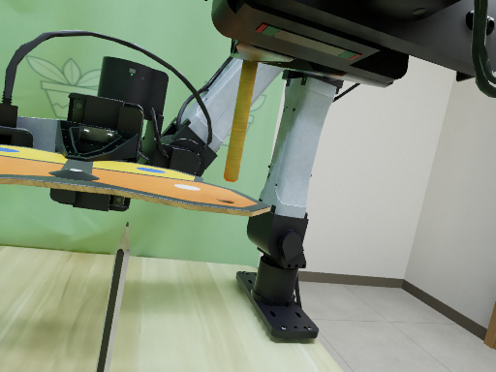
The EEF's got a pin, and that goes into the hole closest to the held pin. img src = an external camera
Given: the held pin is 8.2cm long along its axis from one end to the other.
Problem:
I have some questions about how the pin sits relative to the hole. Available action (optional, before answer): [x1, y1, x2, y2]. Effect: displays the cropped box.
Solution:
[190, 110, 300, 220]
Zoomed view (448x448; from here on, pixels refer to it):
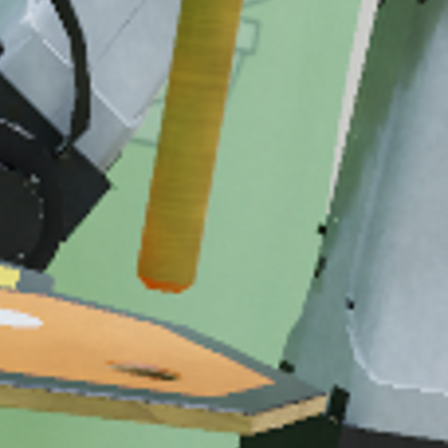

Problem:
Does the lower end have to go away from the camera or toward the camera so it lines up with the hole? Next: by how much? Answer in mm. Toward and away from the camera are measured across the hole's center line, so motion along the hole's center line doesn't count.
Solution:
Unclear from this view: probably between 2.0 mm toward and 11.0 mm away. A closer look or another angle would help.

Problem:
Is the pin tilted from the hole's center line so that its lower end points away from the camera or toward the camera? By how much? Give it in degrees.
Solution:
0°
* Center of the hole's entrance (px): (143, 371)
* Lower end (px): (163, 289)
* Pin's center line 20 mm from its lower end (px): (189, 138)
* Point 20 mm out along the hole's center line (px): (170, 223)
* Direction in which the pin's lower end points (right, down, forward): [-0.17, 0.98, 0.12]
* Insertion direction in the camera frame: [-0.19, 0.98, 0.12]
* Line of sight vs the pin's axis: 83°
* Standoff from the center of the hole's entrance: 11.4 mm
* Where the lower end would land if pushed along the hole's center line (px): (148, 373)
